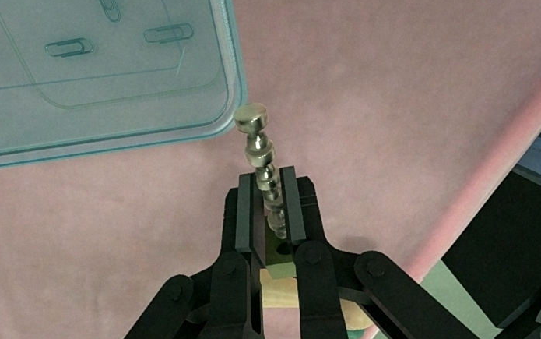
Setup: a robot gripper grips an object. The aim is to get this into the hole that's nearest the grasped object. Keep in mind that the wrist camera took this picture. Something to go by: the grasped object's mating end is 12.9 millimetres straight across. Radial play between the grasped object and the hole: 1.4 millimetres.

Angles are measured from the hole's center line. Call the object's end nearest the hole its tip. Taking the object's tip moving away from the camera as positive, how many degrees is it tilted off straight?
-13.5°
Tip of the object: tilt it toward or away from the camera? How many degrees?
Away, 13.5°
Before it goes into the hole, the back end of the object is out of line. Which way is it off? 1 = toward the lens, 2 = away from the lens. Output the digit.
2
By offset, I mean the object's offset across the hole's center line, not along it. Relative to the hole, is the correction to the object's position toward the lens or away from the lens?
Toward the lens
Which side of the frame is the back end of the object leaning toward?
Left
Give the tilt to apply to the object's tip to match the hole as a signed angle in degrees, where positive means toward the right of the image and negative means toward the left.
-1.9°
